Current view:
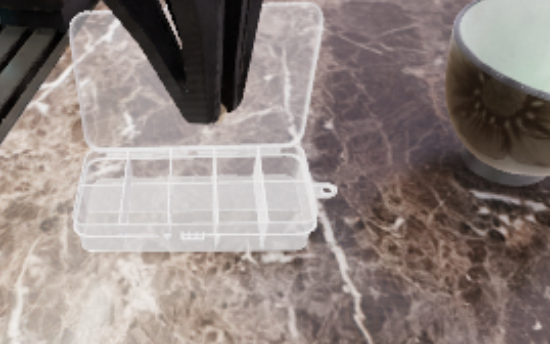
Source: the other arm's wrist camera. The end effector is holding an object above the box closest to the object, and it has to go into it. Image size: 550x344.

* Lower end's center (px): (211, 119)
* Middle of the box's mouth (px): (192, 202)
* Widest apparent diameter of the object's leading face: 29 px
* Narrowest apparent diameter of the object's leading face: 17 px
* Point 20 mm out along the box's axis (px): (193, 169)
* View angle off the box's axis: 49.2°
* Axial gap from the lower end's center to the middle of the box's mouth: 48.4 mm
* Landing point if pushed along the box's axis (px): (205, 212)
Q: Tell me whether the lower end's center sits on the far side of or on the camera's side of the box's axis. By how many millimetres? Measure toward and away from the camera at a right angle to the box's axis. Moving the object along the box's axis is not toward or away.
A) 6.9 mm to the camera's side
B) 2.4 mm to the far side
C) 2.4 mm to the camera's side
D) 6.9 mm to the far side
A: A
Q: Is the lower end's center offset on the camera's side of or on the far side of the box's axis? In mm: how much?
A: 6.9 mm to the camera's side
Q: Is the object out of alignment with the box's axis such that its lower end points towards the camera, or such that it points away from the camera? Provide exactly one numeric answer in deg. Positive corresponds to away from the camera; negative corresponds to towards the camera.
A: 0.3
